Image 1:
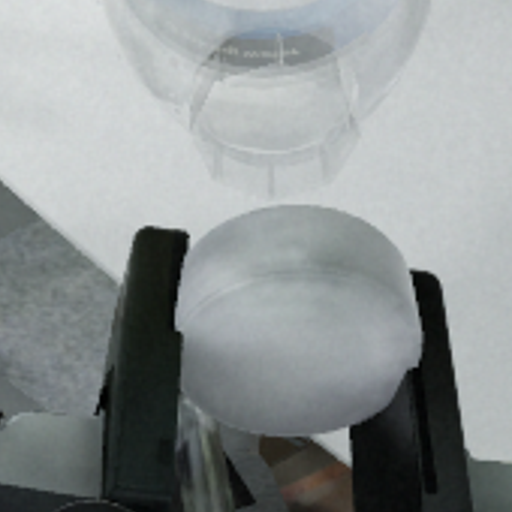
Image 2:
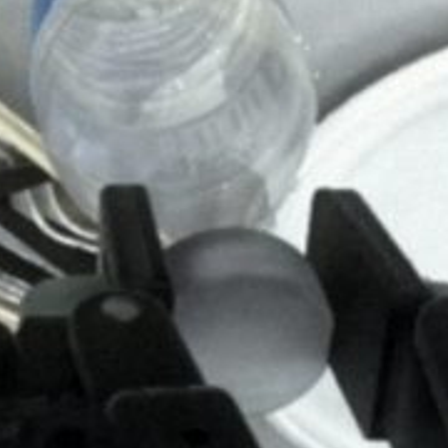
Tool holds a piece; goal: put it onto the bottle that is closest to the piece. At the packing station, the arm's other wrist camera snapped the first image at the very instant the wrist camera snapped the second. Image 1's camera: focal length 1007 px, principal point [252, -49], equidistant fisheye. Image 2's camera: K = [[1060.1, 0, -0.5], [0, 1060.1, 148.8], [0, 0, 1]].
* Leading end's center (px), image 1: [291, 292]
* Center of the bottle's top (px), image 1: [276, 135]
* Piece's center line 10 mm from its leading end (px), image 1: [295, 350]
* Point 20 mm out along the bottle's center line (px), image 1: [281, 226]
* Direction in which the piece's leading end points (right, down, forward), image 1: [-0.01, -0.40, 0.91]
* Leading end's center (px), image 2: [223, 300]
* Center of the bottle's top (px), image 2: [209, 236]
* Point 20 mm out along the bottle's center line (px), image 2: [228, 306]
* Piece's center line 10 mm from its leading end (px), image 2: [235, 343]
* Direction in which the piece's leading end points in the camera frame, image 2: [0.00, -0.51, 0.86]
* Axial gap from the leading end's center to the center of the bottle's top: 25.7 mm
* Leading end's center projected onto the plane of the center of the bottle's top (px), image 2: [198, 210]
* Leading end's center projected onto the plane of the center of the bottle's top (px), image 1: [284, 169]

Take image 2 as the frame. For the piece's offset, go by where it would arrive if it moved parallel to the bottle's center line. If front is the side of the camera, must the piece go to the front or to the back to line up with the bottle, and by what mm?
To the back, 6.2 mm.

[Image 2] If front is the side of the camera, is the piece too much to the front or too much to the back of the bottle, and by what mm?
Too much to the front, 6.2 mm.
